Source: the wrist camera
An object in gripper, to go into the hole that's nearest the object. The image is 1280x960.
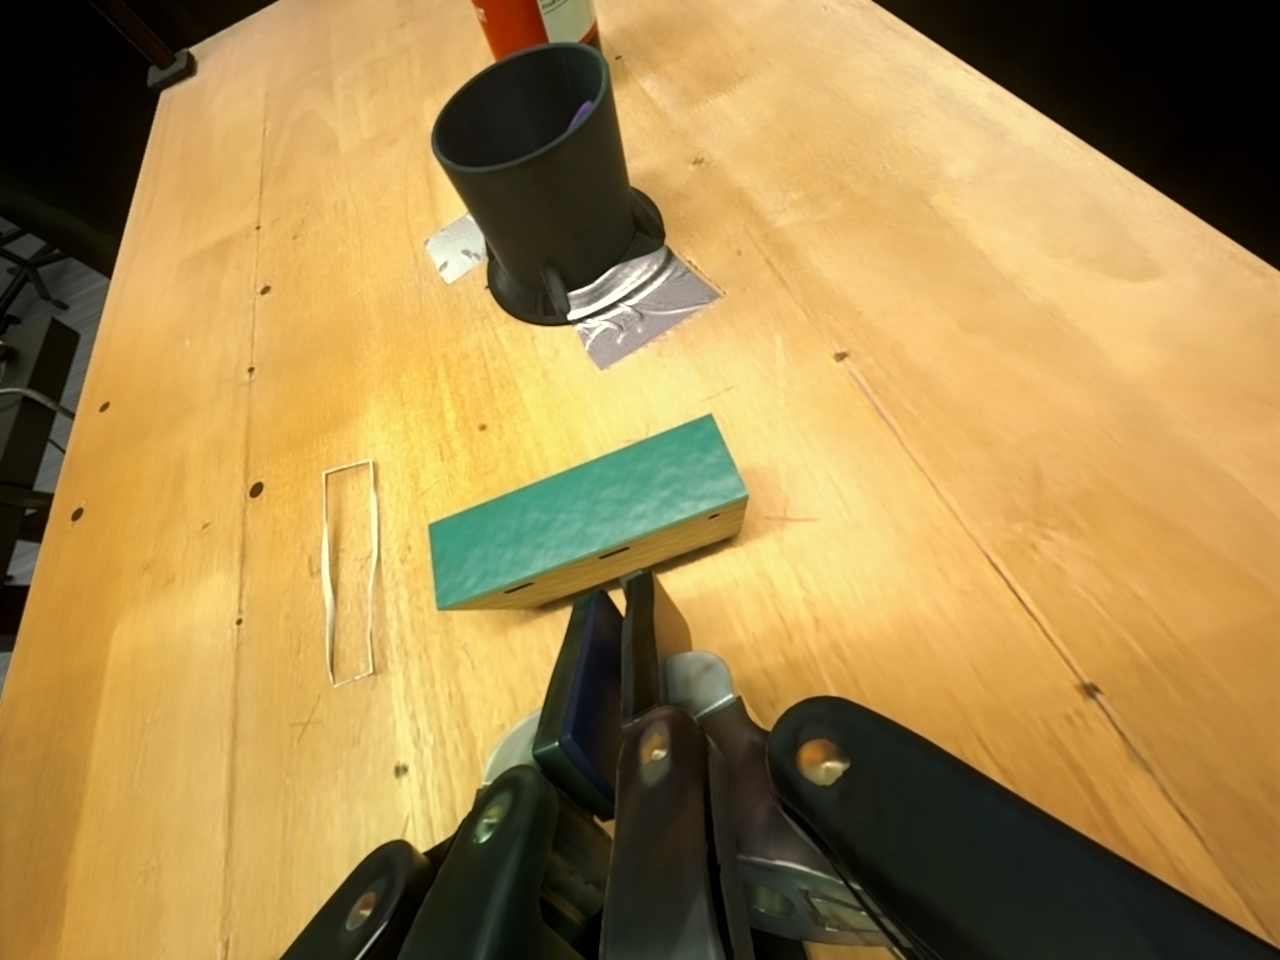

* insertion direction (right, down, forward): [-0.30, -0.88, 0.37]
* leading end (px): (630,571)
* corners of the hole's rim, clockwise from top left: (597,557), (627,546), (630,548), (601,559)
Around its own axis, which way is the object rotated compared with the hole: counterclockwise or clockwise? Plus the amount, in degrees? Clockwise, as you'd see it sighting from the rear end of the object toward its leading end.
22 degrees counterclockwise
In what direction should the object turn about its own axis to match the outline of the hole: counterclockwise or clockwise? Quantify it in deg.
22 degrees clockwise
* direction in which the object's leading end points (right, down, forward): [-0.29, -0.87, 0.39]
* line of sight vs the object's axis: 80 degrees
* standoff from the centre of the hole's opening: 7.1 mm
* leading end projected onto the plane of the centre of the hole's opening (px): (623,547)
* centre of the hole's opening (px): (614,553)
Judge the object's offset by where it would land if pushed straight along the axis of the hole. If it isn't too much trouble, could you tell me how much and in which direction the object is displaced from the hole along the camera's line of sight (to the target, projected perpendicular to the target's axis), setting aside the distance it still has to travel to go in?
3.7 mm toward the camera
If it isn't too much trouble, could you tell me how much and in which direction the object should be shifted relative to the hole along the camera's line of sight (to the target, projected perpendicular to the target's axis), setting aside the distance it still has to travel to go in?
3.7 mm away from the camera
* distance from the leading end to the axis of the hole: 4.8 mm
